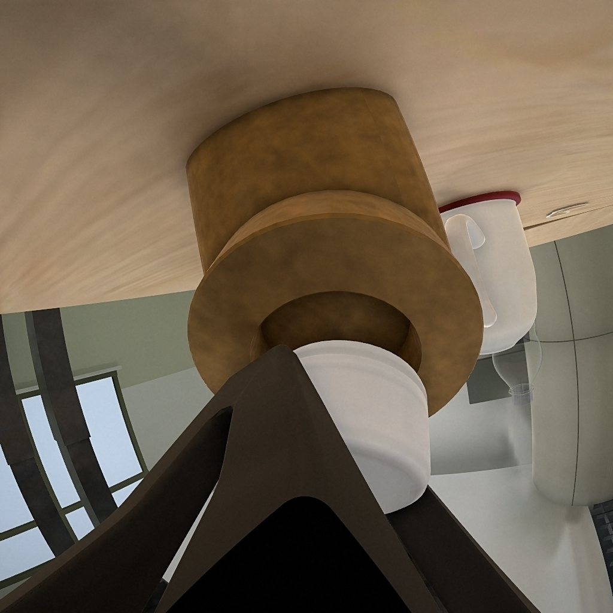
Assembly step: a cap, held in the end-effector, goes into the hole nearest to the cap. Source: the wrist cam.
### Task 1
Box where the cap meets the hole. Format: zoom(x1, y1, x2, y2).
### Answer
zoom(170, 230, 470, 530)
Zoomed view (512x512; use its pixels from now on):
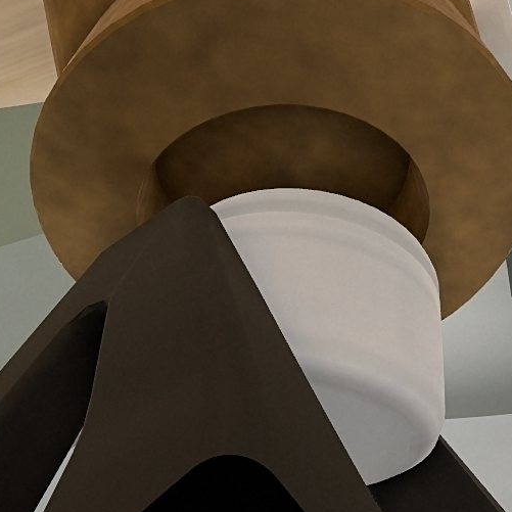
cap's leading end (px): (302, 279)
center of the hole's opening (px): (283, 231)
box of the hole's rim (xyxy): [136, 104, 429, 319]
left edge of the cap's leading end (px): (178, 267)
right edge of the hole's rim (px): (428, 225)
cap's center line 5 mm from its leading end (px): (297, 311)
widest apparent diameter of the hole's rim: 294 px
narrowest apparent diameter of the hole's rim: 214 px
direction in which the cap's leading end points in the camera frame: [0.21, -0.55, 0.81]
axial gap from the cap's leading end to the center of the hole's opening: 2.3 mm
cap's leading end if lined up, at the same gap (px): (283, 246)
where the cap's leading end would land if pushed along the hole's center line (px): (301, 265)
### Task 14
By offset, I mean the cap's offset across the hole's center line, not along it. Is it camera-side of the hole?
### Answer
No.
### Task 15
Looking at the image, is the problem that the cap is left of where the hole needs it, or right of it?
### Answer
It's right of it.
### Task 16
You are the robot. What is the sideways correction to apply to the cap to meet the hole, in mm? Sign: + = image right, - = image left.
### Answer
-2.1 mm
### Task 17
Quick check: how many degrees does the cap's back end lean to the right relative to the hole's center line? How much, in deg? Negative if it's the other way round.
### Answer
-8.5
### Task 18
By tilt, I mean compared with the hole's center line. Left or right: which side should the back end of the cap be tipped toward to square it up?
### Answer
Right
